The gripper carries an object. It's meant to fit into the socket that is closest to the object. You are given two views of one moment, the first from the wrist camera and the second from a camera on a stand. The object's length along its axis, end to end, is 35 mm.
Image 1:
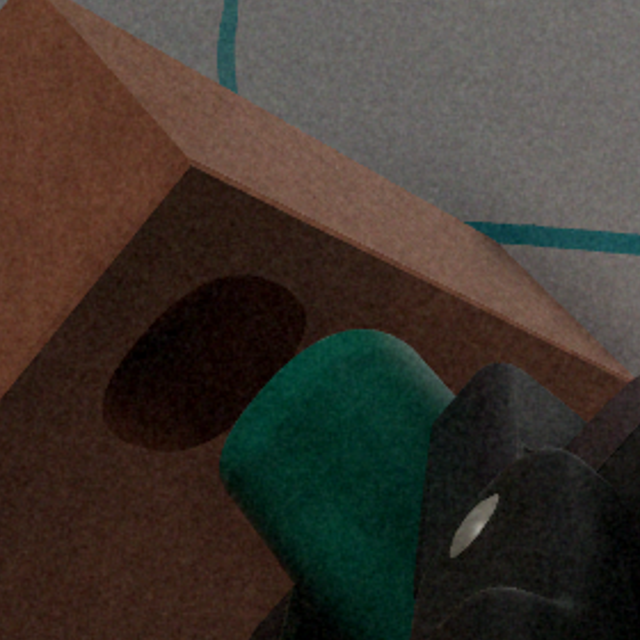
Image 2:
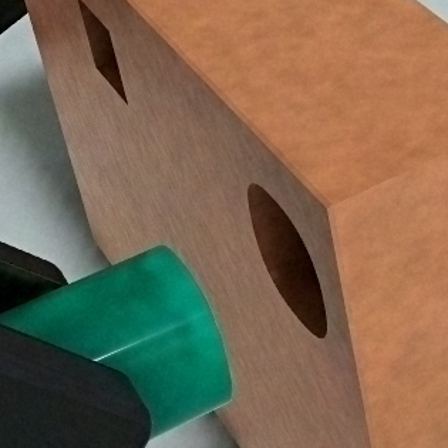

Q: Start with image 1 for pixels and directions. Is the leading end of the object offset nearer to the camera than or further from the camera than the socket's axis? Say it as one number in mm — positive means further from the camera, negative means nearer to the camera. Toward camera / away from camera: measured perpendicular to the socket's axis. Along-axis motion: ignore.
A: -4.0
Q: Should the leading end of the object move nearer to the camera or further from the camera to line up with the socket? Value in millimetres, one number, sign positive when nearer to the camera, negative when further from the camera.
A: -4.0
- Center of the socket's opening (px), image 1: [207, 365]
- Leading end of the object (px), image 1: [321, 418]
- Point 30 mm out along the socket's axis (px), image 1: [401, 610]
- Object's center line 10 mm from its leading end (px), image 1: [388, 501]
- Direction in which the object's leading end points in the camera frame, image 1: [-0.57, -0.53, 0.63]
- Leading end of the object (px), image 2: [196, 322]
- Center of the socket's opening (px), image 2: [286, 260]
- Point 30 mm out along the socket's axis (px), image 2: [60, 366]
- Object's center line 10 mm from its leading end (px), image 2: [117, 357]
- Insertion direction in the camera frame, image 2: [0.89, -0.37, 0.28]
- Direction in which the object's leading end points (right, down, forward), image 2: [0.89, -0.35, 0.29]
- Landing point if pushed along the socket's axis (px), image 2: [305, 270]
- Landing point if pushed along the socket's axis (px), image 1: [231, 310]
